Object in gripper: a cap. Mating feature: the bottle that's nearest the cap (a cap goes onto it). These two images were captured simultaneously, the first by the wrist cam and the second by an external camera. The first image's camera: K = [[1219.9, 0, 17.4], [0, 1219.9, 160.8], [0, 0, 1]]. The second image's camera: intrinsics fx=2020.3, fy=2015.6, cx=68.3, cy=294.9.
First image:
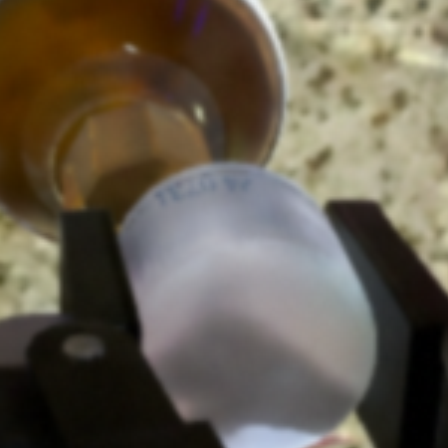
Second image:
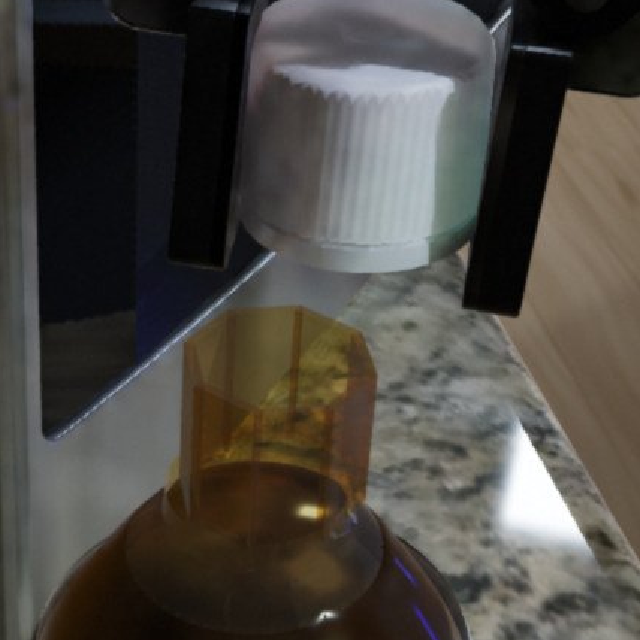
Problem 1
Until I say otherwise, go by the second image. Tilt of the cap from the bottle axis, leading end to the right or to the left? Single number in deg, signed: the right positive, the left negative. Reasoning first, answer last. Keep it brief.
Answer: Leading end at (358, 209)
20 mm back along its center line: (366, 66)
If it were straight, that would be at (369, 68)
The difference has a component of 2.7 px to the left
At about 8.36 px/mm, that's 2.7 / 8.36 = 0.3 mm
Its tail end leans asin(0.3 / 20) = 1° that way, so its leading end points to the right
Answer: 1
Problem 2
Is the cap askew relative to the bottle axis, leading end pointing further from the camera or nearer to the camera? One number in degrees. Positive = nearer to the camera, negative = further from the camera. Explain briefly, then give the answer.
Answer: Leading end at (358, 209)
20 mm back along its center line: (366, 66)
If it were straight, that would be at (369, 68)
The difference has a component of 1.2 px further from the camera
At about 3.77 px/mm, that's 1.2 / 3.77 = 0.3 mm
Its tail end leans asin(0.3 / 20) = 1° that way, so its leading end points nearer to the camera
Answer: 1
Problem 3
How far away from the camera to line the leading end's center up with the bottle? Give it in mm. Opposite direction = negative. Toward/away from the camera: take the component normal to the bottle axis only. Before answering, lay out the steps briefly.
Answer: The second image: leading end at (358, 209), bottle at (279, 357)
The first image: leading end at (223, 267), bottle at (148, 227)
Let g be the gap along the axis, d the offset away from the second image's camera, and s the offset to the right in the second image
s ≈ 8.7 mm
In the second image it looks 19.2 mm out along the axis: 0.82 g + 0.58 d - 0.01 s = 19.2
In the first image it looks 7.0 mm out along the axis: 0.43 g - 0.9 d + 0.08 s = 7.0
Solving: g = 21.3 mm, d = 3.2 mm
Answer: -3.2
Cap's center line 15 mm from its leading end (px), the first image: (237, 321)
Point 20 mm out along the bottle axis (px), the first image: (159, 289)
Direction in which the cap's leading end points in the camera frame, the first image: [0.04, -0.36, 0.93]
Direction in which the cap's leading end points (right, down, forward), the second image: [0.03, 0.84, 0.54]
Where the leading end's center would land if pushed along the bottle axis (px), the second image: (347, 348)
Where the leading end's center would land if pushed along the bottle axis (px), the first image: (205, 203)
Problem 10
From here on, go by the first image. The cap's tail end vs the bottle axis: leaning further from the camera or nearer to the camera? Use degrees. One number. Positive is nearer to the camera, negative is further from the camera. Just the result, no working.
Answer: 1
